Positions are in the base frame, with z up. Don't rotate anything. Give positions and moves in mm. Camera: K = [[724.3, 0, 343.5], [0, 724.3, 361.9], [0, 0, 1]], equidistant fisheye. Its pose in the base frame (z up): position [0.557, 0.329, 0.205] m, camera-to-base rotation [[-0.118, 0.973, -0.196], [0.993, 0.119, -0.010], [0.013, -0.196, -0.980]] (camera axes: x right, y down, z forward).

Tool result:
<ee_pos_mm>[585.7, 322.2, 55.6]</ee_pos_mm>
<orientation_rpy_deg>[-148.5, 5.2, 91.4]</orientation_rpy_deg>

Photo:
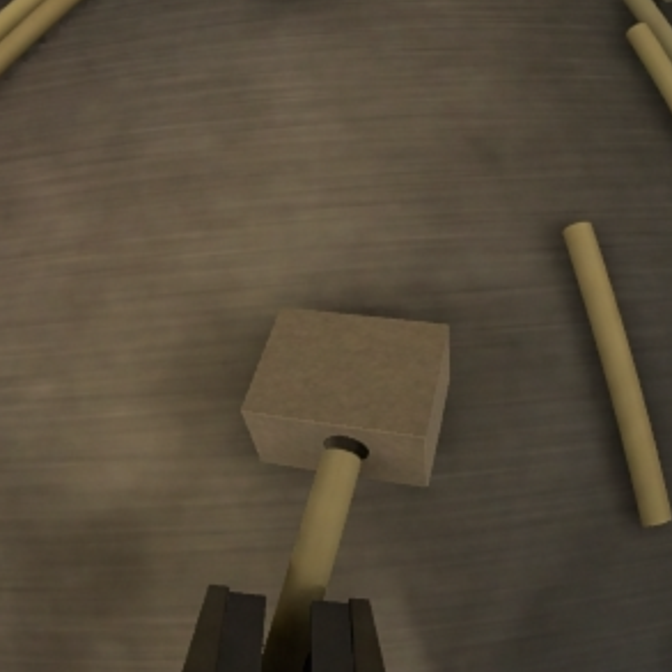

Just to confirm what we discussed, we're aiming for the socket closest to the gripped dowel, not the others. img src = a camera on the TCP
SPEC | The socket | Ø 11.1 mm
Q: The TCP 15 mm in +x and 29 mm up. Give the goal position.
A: [600.7, 322.2, 84.6]
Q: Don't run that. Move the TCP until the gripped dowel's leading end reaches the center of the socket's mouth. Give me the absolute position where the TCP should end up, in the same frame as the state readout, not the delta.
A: [583.5, 323.0, 51.8]
